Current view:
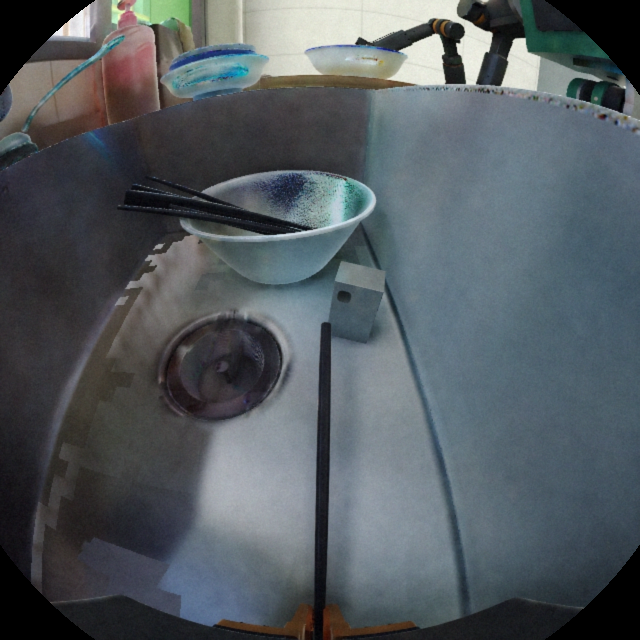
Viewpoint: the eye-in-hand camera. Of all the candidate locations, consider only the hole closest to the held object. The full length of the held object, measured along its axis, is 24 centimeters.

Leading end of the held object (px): (325, 324)
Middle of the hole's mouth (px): (344, 296)
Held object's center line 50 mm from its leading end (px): (324, 393)
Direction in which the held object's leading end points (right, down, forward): [0.02, -0.80, 0.60]
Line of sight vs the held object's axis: 54°
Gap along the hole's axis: 27.3 mm
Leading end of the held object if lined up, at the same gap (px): (337, 322)
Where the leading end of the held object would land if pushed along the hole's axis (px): (333, 299)
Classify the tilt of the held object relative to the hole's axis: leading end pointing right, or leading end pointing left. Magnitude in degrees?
Left, 13°
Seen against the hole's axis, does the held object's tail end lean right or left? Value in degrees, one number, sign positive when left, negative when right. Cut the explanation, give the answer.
-13
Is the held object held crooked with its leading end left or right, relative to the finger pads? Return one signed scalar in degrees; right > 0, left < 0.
1
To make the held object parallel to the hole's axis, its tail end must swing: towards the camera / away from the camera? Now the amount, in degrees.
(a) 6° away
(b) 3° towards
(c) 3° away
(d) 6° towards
d
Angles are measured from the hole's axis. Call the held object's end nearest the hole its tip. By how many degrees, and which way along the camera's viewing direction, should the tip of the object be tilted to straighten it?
6° away from the camera
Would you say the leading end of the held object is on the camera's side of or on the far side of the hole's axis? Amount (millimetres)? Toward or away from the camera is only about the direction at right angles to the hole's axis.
Far side, 5.2 mm
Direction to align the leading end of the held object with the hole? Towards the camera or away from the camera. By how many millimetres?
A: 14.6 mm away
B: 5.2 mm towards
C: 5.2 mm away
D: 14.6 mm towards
B
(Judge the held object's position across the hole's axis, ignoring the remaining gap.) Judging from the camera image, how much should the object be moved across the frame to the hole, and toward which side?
6.9 mm toward the right
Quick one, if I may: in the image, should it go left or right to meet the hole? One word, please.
right
